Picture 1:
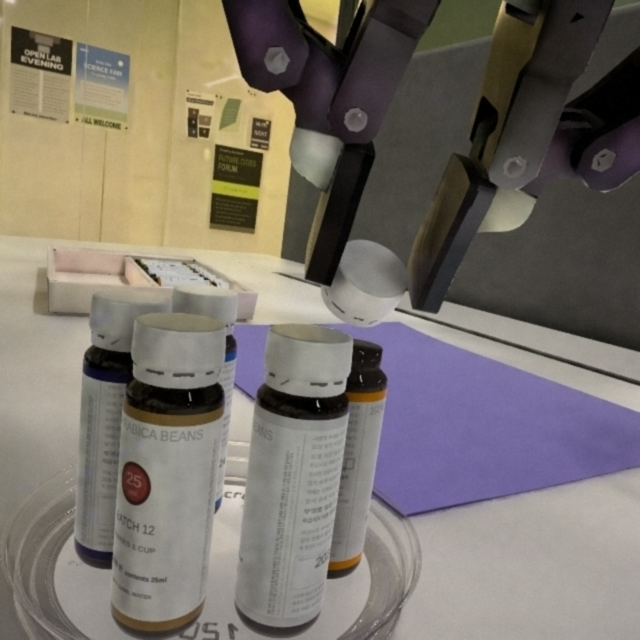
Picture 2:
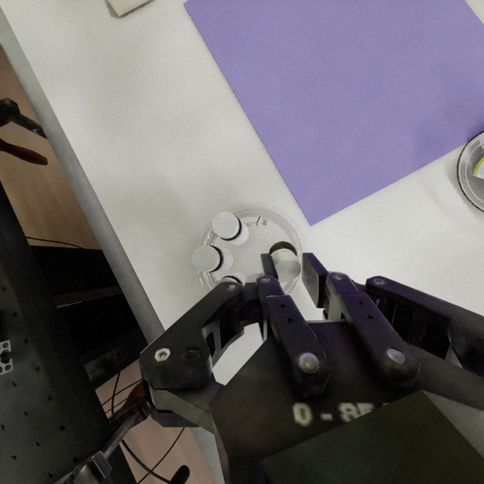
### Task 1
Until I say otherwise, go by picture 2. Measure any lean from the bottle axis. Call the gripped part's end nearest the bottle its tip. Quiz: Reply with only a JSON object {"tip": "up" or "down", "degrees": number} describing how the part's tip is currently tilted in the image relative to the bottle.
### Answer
{"tip": "up", "degrees": 38}
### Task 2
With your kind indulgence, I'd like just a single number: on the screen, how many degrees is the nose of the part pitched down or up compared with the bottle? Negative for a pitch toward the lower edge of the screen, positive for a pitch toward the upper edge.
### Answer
+38°
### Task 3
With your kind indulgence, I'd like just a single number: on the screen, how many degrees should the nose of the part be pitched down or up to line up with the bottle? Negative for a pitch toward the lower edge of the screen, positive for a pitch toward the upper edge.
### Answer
-38°
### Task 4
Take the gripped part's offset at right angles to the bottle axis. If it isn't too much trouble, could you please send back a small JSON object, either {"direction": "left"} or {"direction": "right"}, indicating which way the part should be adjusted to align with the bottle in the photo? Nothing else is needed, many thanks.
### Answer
{"direction": "right"}
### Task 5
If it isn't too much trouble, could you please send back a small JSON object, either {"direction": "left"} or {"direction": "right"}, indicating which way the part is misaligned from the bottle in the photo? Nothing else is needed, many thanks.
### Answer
{"direction": "left"}
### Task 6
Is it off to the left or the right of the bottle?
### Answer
left
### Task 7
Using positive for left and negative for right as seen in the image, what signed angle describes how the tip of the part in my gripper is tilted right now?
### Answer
12°
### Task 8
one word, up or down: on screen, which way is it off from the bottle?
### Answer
down
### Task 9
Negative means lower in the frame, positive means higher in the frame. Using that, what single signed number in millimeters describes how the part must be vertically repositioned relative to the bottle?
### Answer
+3.8 mm
